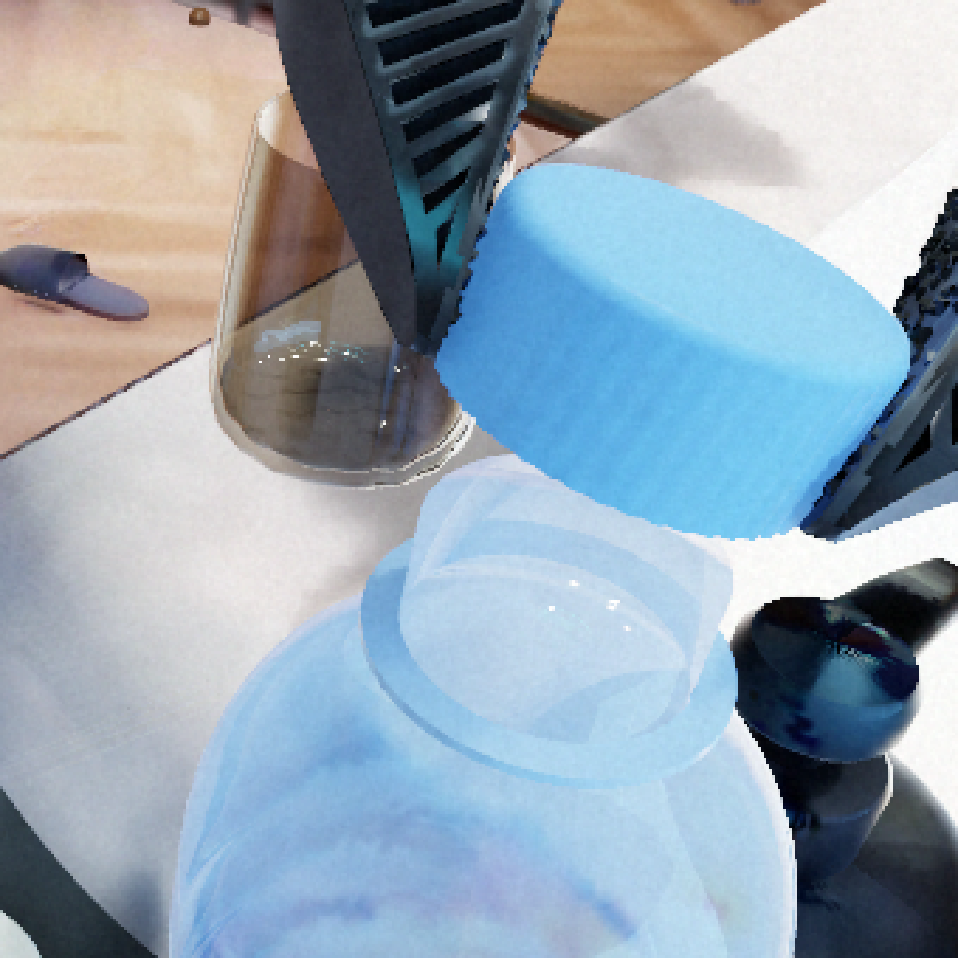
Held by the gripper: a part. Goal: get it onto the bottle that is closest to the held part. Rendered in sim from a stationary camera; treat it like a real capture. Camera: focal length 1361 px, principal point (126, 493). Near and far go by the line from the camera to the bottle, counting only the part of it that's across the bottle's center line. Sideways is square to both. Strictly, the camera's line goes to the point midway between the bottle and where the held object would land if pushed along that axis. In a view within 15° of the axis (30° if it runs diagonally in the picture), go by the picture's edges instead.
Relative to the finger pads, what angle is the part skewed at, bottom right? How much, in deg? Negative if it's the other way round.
0
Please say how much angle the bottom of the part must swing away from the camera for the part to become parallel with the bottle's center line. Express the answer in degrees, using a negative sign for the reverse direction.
+8
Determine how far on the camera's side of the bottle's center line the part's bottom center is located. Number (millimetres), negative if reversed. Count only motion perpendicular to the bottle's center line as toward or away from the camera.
-0.4
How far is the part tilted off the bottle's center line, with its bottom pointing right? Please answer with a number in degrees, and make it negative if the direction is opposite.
-11
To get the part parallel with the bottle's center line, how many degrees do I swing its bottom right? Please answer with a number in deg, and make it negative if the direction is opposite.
+11
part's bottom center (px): (617, 414)
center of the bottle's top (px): (573, 544)
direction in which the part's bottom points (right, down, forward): [-0.27, 0.79, 0.56]
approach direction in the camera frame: [-0.04, 0.79, 0.62]
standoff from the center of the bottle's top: 12.9 mm
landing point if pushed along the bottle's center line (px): (577, 542)
